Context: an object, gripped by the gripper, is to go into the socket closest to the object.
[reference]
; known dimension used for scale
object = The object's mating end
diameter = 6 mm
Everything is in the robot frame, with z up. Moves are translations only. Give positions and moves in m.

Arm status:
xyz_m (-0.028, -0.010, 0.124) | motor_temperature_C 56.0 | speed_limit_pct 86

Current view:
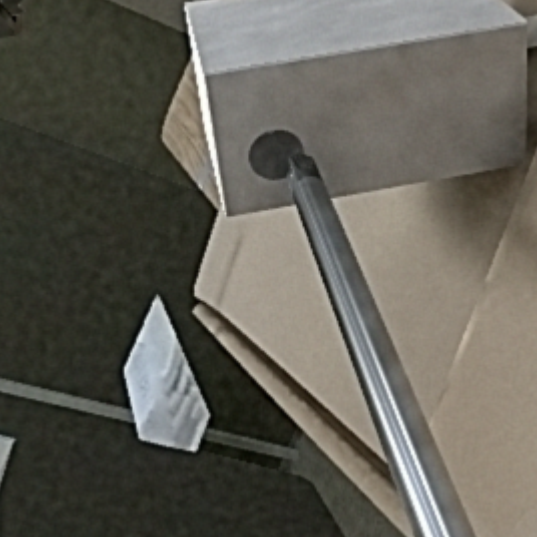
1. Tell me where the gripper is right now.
(-0.028, -0.010, 0.124)

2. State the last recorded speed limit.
86%
